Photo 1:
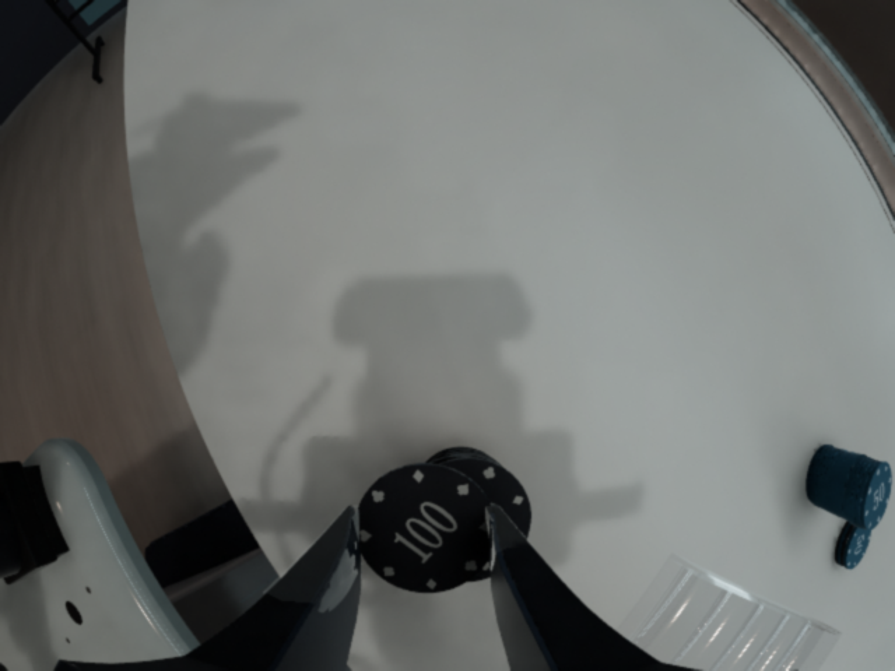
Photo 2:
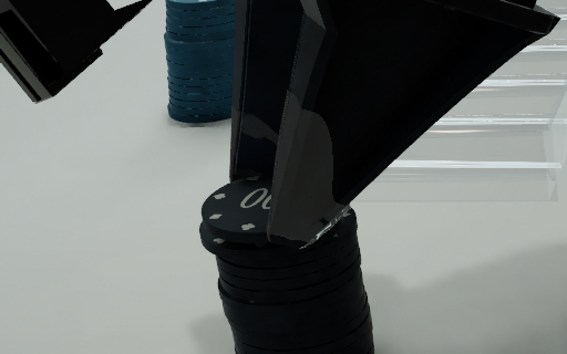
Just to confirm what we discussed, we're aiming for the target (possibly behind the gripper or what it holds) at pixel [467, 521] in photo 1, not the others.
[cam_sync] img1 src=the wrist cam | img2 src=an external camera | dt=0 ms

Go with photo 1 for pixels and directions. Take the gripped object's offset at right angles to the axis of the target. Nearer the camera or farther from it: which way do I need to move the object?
Farther from it.
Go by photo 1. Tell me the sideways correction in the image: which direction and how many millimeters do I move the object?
Right, 12 mm
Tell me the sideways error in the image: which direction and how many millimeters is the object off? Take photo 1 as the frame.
Left, 12 mm
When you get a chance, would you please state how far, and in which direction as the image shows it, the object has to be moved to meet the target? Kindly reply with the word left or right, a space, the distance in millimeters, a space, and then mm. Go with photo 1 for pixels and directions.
right 12 mm
